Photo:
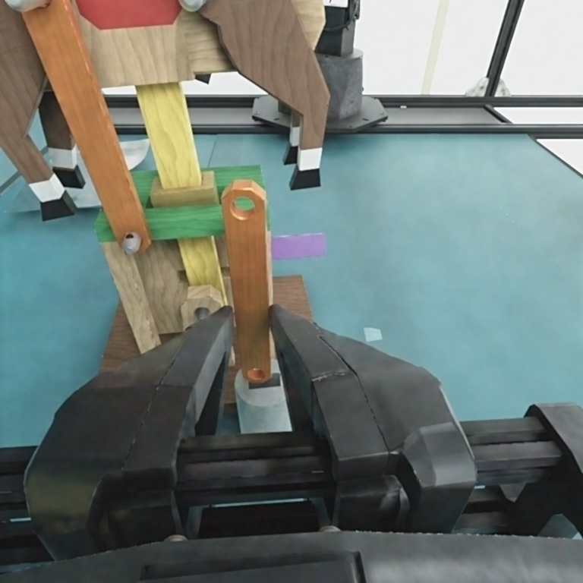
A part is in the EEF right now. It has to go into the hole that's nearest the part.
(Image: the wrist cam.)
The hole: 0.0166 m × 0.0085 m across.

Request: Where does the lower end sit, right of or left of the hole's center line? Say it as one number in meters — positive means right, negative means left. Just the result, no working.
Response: -0.0031
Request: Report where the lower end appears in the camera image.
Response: (257, 377)
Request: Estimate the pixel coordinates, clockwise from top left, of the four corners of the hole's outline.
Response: (247, 375), (279, 372), (281, 386), (247, 389)
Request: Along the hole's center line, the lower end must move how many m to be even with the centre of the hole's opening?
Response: 0.0032 m
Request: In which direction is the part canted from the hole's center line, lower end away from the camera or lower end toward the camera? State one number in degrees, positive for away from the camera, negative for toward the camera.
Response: 1
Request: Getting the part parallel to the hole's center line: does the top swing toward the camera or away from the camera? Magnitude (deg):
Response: away, 1°
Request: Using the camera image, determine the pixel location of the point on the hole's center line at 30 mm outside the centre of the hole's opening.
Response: (261, 340)
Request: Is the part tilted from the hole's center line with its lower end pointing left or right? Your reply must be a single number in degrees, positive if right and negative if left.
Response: 0
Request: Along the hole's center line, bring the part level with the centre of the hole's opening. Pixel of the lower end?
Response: (257, 381)
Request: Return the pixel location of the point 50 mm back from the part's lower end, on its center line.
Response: (252, 305)
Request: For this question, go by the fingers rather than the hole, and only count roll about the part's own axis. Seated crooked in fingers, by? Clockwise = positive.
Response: +5°
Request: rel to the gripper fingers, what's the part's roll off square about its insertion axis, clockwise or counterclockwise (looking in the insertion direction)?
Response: clockwise
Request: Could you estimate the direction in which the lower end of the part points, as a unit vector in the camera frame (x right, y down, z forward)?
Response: [-0.01, 0.74, 0.67]
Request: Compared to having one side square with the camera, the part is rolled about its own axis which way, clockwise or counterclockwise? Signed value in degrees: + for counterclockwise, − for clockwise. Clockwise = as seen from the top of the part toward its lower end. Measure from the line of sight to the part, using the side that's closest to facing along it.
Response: -8
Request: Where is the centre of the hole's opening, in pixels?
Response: (264, 380)
